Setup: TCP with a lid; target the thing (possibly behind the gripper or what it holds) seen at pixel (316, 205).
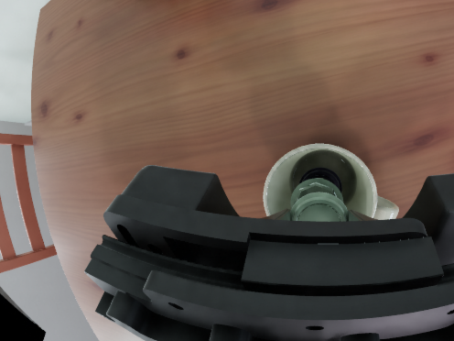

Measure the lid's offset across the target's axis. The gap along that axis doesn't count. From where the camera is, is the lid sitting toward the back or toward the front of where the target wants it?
back
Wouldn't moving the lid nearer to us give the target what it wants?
Yes
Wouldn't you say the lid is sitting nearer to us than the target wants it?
No
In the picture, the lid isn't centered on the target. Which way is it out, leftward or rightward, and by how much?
Rightward, 3.3 mm
